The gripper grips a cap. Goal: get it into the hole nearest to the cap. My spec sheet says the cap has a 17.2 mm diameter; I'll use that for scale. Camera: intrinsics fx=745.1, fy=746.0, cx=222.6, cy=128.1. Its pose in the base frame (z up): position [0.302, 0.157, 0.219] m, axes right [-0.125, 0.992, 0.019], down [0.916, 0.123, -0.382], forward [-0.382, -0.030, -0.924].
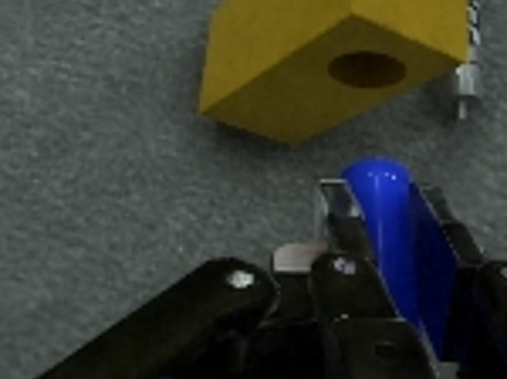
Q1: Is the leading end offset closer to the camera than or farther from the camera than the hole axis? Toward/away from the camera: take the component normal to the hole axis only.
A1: Farther
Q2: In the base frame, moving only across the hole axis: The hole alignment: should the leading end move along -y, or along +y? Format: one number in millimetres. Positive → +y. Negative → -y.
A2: -4.3
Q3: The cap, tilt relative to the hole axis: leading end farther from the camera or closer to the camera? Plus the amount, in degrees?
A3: 10° farther
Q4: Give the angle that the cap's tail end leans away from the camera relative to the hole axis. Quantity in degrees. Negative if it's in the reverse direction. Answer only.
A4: -10
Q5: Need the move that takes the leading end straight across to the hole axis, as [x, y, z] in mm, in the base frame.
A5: [0.0, -4.3, 6.4]
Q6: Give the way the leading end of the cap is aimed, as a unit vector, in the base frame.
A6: [-0.98, -0.07, -0.19]
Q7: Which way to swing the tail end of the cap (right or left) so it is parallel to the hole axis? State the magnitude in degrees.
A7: 6° left
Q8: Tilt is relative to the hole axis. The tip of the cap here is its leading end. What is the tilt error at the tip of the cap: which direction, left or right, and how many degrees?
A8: Left, 6°
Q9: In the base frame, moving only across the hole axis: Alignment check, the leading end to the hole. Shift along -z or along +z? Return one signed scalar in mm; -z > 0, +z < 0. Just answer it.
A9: -6.4
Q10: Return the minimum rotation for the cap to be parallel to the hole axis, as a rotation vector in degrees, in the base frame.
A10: [0, 11, -4]
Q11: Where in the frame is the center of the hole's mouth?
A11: (366, 71)
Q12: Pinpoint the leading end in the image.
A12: (374, 175)
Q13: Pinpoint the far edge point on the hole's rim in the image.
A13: (366, 88)
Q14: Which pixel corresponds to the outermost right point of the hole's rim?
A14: (406, 72)
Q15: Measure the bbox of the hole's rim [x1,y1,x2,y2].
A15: [327, 51, 406, 88]
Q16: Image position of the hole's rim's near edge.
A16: (367, 51)
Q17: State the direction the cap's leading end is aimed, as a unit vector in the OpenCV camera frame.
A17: [0.05, -0.83, 0.55]
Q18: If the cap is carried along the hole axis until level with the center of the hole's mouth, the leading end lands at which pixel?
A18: (378, 84)
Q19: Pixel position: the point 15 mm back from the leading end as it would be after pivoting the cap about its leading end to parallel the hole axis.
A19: (371, 235)
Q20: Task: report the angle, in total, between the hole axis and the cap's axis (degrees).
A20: 12
